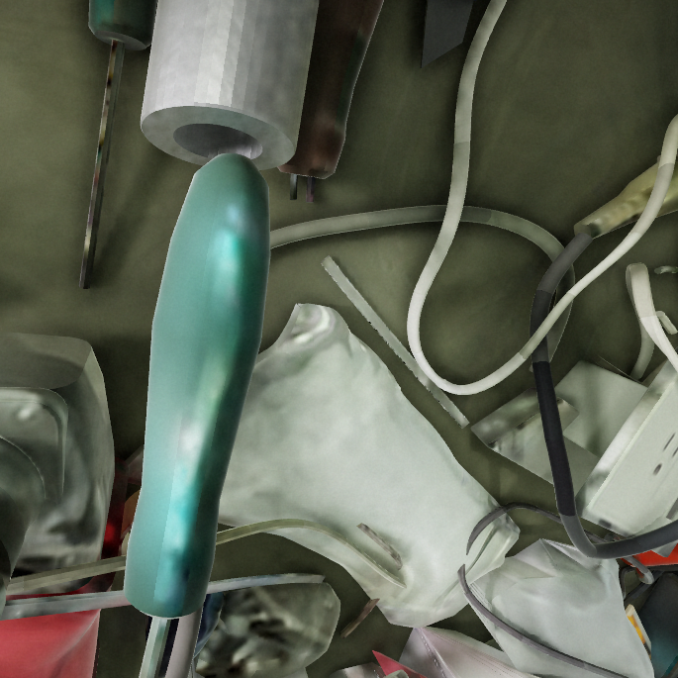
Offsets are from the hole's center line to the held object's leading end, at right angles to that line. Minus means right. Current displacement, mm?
-5.8 mm

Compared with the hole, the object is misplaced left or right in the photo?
Right

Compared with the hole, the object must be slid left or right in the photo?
Left

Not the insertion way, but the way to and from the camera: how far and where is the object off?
6.0 mm too far from the camera

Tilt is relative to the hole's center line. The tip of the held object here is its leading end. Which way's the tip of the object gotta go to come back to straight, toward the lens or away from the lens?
Toward

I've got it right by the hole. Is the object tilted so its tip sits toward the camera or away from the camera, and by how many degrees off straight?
Tip away from the camera, 10°

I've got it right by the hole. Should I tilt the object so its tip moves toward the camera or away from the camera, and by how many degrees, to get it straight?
Tip toward the camera, 10°

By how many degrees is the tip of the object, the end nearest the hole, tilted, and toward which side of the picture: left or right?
2° to the right
